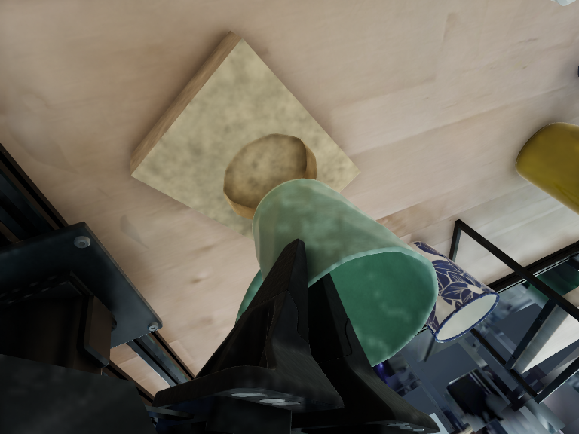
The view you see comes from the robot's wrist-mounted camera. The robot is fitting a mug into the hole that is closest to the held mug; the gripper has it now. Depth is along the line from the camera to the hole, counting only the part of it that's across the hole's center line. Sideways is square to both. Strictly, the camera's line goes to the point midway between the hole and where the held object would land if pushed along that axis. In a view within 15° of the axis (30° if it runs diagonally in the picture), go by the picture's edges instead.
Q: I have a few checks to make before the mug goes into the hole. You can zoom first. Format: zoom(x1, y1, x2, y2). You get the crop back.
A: zoom(100, 110, 410, 420)
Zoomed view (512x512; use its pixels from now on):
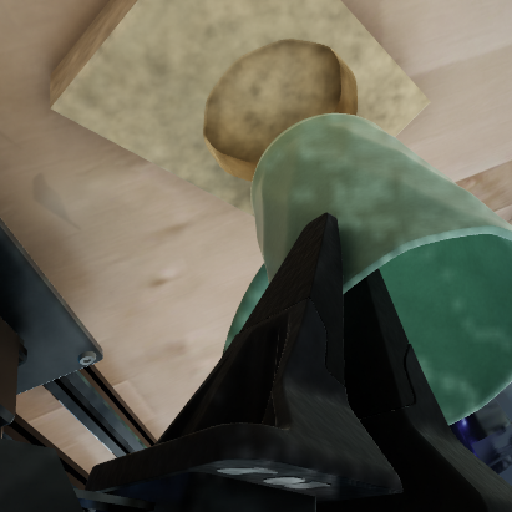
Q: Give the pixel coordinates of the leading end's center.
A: (325, 182)
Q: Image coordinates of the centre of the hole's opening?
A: (284, 117)
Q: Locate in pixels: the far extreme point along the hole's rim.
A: (317, 167)
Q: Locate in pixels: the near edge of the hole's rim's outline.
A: (243, 55)
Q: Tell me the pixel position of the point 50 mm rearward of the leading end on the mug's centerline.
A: (366, 247)
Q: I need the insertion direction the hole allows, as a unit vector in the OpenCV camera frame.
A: [-0.37, -0.58, 0.72]
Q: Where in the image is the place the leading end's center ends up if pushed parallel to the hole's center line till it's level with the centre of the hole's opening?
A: (309, 158)
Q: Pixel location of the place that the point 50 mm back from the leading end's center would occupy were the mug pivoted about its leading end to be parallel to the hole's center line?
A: (376, 259)
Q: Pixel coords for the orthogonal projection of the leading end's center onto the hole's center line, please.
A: (300, 141)
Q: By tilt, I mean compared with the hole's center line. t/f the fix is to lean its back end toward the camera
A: false
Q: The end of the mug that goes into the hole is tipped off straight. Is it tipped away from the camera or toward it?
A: away
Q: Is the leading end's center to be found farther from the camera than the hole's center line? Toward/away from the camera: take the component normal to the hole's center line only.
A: Yes
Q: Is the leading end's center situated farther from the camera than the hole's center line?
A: Yes
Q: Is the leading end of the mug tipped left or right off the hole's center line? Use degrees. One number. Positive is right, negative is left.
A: 0
